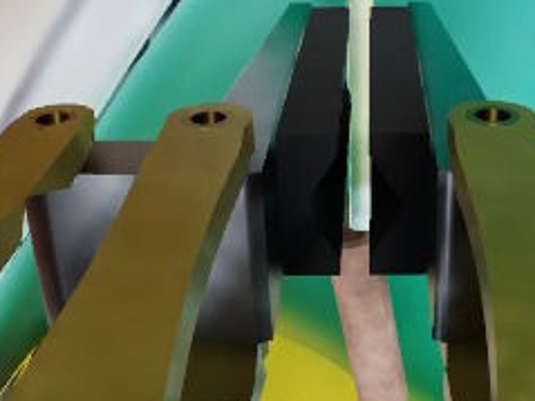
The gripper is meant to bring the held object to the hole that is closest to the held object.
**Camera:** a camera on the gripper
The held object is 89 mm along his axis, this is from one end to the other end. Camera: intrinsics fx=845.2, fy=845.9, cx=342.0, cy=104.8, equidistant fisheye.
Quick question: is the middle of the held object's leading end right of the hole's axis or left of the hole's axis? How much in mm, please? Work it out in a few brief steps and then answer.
Leading end at (362, 226), hole at (350, 235)
Gap along the axis ≈ 2.6 mm
Pushed straight in, it lands at (365, 237)
Its miss has a component of 13.4 px right
Scale that way ≈ 4.73 px/mm
Offset = 13.4 / 4.73 = 2.8 mm
Final answer: Right, 2.8 mm

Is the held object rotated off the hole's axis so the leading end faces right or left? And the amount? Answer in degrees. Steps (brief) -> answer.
Leading end at (362, 226)
30 mm back along its center line: (360, 85)
If it were straight, that would be at (337, 91)
The difference has a component of 24.7 px right
At about 5.04 px/mm, that's 24.7 / 5.04 = 4.9 mm
Its back end leans asin(4.9 / 30) = 9° that way, so its leading end points left
Final answer: Left, 9°

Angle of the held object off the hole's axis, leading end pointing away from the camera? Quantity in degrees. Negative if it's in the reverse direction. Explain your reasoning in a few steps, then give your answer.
If it were straight, the held object would be seen about 63° from end-on
It's seen about 70° from end-on
Its back end leans 70 - 63 = 7° away from the camera, so its leading end points toward the camera
Final answer: -7
